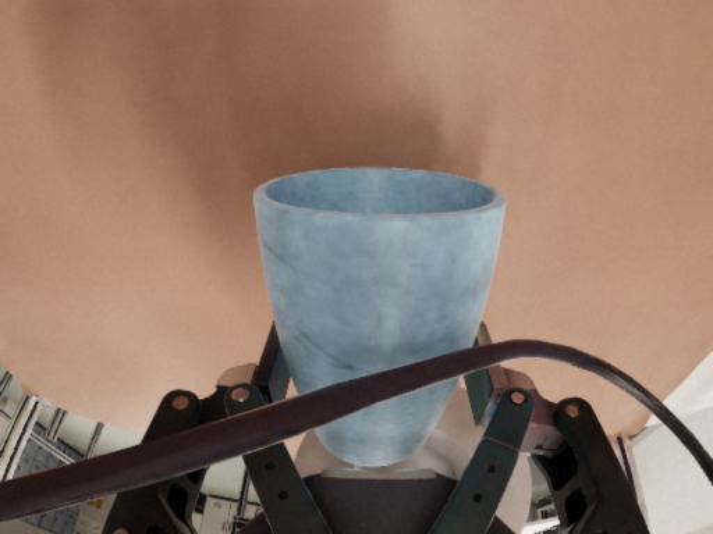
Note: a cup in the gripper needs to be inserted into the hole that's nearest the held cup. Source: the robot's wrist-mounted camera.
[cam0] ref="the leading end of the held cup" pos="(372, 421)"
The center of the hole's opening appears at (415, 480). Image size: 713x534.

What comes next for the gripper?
Tilt the cup's rear end 3.8° to the right and 17.2° toward the viewer, pivoting on its leading end. Shift the cup 28.2 mm to the right and 9.8 mm toward the viewer. Then guide it straight in.
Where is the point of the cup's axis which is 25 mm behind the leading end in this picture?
(374, 382)
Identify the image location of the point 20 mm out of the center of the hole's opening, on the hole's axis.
(420, 470)
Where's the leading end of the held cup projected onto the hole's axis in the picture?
(429, 453)
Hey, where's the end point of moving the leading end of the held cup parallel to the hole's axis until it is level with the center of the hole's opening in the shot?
(371, 454)
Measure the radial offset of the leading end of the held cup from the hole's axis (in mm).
29.9
